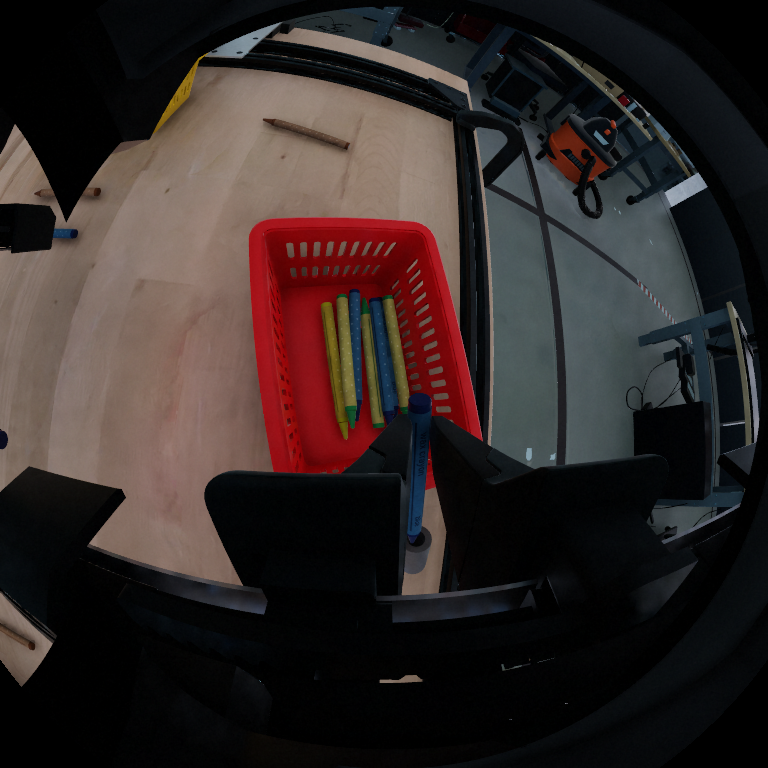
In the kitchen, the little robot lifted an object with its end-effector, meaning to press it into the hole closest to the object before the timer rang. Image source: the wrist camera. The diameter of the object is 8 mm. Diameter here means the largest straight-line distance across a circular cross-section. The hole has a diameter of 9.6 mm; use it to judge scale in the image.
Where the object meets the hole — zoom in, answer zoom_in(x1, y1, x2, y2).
zoom_in(350, 480, 450, 580)
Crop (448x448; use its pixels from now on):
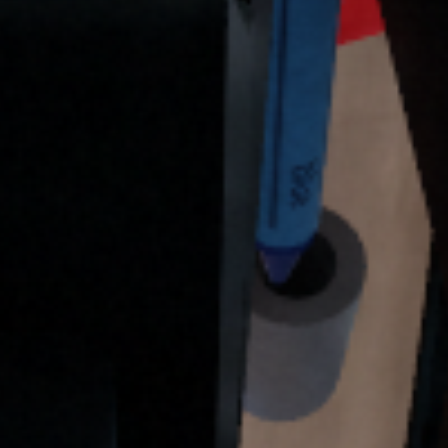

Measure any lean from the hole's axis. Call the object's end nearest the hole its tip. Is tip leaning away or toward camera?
toward

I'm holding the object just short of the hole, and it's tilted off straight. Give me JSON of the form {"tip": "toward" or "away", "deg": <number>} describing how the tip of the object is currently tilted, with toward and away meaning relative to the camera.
{"tip": "toward", "deg": 6}

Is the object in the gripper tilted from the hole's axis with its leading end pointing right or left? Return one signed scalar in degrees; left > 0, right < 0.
-1

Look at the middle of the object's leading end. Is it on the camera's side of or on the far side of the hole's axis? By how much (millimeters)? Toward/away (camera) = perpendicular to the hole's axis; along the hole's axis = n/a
2.9 mm to the camera's side

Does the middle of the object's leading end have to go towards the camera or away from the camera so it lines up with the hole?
away

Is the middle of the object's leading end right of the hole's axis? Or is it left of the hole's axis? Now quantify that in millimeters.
1.9 mm left

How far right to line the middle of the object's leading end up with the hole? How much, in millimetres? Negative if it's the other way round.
1.9
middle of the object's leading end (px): (278, 277)
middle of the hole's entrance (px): (296, 262)
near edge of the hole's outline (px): (291, 298)
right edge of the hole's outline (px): (337, 266)
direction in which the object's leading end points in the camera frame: [0.03, 0.83, 0.55]
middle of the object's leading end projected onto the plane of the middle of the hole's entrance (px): (277, 282)
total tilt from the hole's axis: 6 deg
